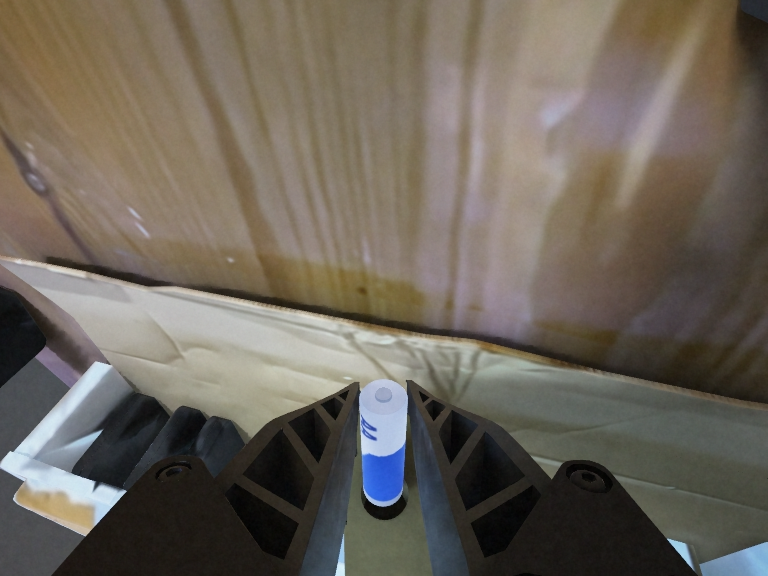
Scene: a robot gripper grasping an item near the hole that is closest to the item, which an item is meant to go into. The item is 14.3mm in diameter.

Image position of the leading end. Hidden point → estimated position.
[383, 487]
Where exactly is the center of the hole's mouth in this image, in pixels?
[384, 493]
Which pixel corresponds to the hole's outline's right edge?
[408, 491]
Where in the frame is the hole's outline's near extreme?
[386, 520]
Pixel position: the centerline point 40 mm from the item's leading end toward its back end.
[383, 415]
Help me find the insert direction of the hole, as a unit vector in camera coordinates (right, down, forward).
[0.02, 0.72, 0.70]
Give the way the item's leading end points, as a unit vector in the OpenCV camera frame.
[0.00, 0.84, 0.55]
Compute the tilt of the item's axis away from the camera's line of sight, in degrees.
29°
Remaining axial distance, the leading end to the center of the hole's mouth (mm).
5.5 mm
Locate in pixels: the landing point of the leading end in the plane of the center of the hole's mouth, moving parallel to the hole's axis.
[383, 492]
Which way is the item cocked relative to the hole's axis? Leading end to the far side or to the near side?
Near side
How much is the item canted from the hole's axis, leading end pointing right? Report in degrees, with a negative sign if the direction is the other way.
-2
